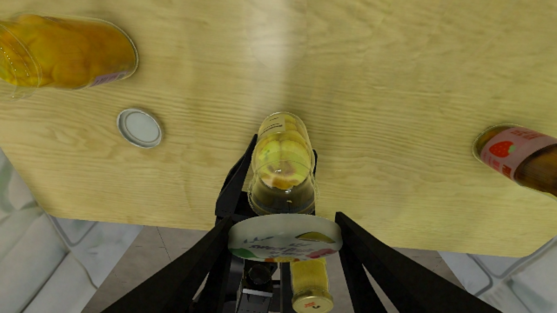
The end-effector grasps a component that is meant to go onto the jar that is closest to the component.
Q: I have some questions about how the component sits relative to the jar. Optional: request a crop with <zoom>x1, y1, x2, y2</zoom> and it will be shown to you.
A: <zoom>180, 83, 410, 313</zoom>
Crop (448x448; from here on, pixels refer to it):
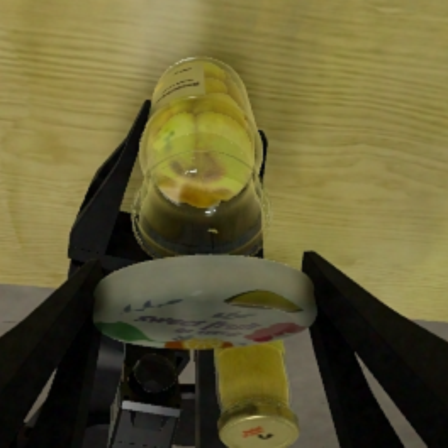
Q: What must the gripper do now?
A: Swing the component's back end 21° to the near side, pivoting on its leading end. Move the component 12 mm to the far side. Then slide it straight on.
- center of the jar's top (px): (201, 226)
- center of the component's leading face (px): (203, 294)
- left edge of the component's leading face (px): (97, 297)
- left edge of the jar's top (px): (131, 227)
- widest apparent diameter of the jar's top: 141 px
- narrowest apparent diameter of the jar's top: 104 px
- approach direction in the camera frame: [0.01, -0.51, 0.86]
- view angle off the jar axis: 43°
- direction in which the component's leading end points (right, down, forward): [-0.02, -0.79, 0.62]
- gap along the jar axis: 39 mm
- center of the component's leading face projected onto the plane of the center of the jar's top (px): (201, 203)
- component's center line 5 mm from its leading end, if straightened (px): (203, 310)
